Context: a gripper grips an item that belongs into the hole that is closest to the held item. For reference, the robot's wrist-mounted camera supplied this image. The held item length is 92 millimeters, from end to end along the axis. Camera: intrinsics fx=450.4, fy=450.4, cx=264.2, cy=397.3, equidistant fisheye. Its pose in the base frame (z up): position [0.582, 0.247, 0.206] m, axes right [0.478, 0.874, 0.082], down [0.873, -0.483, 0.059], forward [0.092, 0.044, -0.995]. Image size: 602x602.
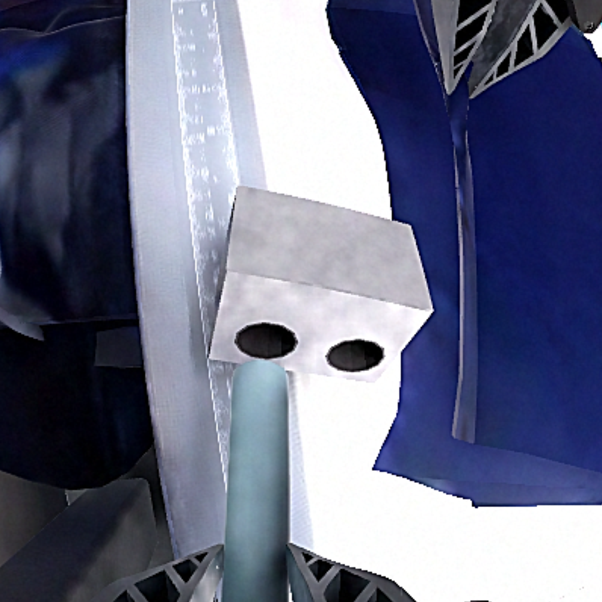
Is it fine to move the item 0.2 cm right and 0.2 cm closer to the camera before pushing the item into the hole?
Not yet. That move goes the wrong way. Shift the item 0.2 cm right and 0.2 cm farther from the camera. Then slide it straight in.
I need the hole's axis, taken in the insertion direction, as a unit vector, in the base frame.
[-0.70, 0.47, -0.53]
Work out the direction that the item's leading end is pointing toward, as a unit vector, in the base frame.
[-0.70, 0.46, -0.54]
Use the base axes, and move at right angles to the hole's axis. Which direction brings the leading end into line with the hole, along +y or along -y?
+y
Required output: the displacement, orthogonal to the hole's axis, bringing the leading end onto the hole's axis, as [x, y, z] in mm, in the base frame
[1.6, 1.0, -1.2]
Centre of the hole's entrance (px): (266, 341)
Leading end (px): (260, 369)
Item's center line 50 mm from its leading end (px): (256, 523)
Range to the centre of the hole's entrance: 15.3 cm
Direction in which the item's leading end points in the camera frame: [0.02, -0.87, 0.50]
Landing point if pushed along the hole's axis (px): (261, 338)
